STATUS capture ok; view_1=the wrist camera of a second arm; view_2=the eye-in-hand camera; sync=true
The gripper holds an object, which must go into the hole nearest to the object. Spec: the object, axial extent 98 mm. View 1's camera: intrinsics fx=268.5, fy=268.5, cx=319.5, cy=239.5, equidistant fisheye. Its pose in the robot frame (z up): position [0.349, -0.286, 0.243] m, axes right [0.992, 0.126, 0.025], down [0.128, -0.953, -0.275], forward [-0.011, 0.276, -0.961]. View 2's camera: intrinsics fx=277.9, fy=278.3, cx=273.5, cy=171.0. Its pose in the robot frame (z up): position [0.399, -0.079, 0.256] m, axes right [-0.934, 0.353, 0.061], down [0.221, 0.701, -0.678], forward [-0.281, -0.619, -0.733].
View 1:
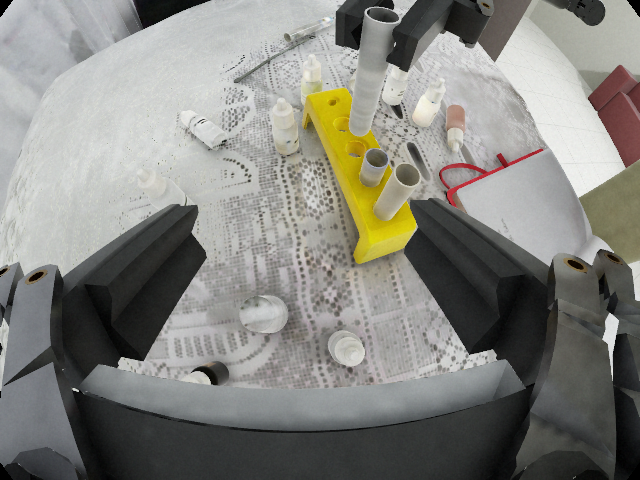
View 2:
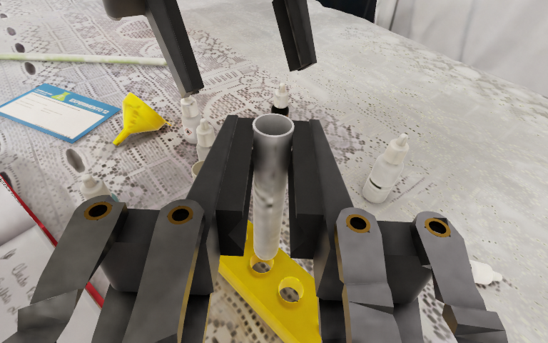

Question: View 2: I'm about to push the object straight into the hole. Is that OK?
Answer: Not yet. Tilt the object's upper end 4° to the near side, pivoting on its leading end. Move the object 2.1 mm left and 2.5 mm to the far side. Then push it straight in.
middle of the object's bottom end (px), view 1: (358, 130)
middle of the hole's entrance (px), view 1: (355, 148)
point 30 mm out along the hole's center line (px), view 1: (361, 124)
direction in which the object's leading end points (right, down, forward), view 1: [0.00, 0.21, 0.98]
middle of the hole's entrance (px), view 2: (261, 261)
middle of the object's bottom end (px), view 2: (265, 252)
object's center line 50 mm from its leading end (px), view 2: (268, 201)
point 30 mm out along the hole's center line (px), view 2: (263, 240)
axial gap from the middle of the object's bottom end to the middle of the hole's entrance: 19.7 mm
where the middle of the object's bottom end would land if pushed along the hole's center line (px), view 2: (264, 265)
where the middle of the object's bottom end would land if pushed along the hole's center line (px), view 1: (354, 145)
